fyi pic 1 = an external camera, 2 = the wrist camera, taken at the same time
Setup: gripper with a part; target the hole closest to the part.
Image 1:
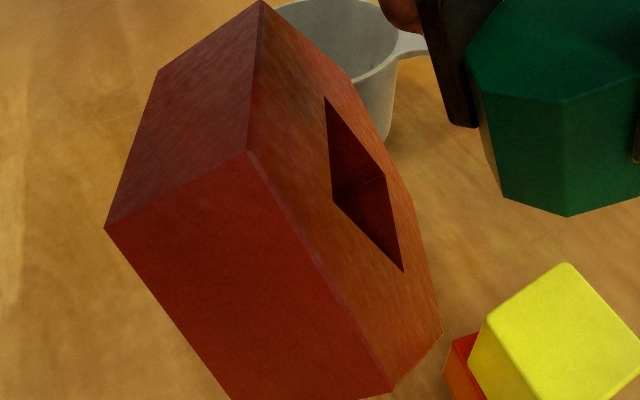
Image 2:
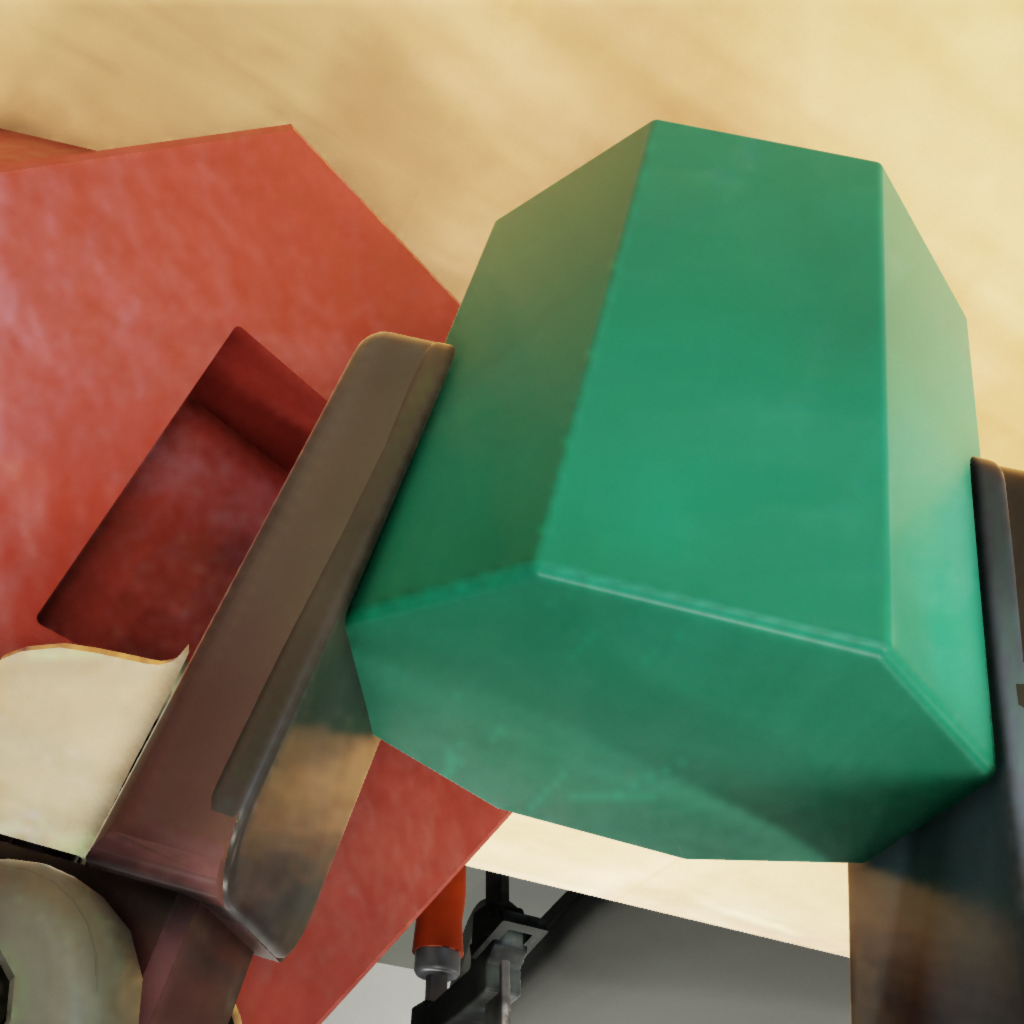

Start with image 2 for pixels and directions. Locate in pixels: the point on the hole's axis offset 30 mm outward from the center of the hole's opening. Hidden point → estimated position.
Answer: [460, 527]
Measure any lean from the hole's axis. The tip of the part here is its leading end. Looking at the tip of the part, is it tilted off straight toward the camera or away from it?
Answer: Toward
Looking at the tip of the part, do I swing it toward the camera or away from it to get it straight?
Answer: Away
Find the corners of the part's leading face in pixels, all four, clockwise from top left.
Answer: [477, 345], [592, 462], [506, 816], [335, 716]
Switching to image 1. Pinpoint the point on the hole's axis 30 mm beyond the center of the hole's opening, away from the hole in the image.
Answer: [469, 138]
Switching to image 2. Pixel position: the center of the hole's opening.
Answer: [288, 556]
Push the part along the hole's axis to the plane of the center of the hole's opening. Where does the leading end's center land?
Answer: [289, 587]
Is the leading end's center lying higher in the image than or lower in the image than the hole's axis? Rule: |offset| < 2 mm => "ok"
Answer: lower
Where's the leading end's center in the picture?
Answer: [490, 562]
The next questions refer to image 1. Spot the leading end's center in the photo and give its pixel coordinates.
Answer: [483, 129]
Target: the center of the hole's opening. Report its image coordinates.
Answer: [364, 184]
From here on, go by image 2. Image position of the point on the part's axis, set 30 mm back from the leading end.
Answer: [822, 469]
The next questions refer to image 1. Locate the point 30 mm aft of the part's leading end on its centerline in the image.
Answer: [620, 80]
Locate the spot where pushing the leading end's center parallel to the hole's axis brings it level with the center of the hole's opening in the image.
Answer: [360, 184]
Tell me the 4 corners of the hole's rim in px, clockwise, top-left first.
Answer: [323, 95], [385, 174], [404, 274], [332, 201]
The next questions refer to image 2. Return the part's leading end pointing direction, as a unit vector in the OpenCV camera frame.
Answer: [-0.73, 0.24, 0.64]
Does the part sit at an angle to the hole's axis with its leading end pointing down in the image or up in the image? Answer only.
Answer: down
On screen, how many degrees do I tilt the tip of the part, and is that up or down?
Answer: 6°, up
